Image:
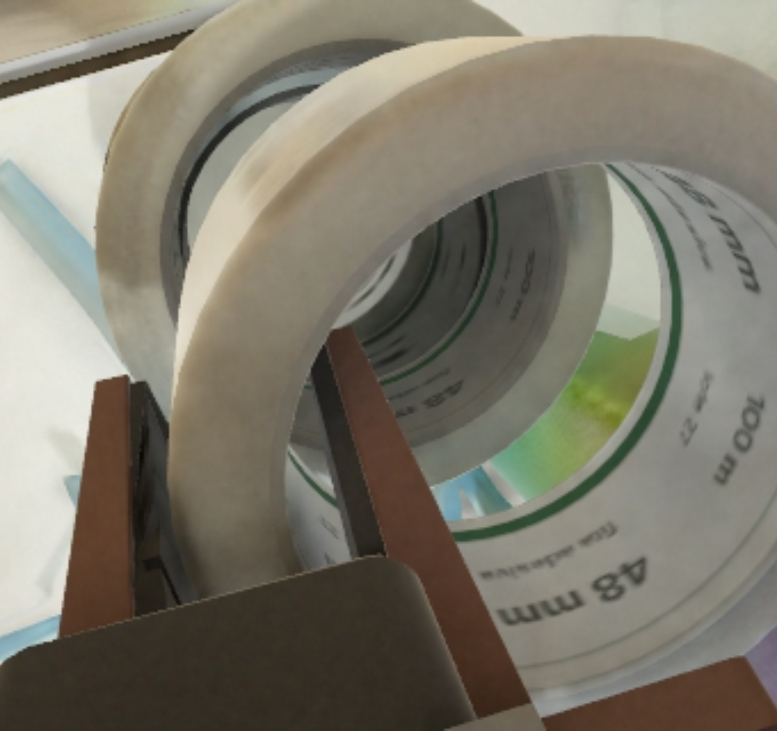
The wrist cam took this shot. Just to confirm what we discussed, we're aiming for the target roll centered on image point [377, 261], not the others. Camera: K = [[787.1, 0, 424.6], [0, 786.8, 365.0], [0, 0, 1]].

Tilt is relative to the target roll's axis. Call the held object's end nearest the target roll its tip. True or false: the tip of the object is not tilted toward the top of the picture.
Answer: False
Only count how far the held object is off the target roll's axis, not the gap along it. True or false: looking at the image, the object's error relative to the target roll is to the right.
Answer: True
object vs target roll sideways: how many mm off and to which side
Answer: 13.1 mm, right
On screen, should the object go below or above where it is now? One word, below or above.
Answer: above
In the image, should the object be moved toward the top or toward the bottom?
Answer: Top
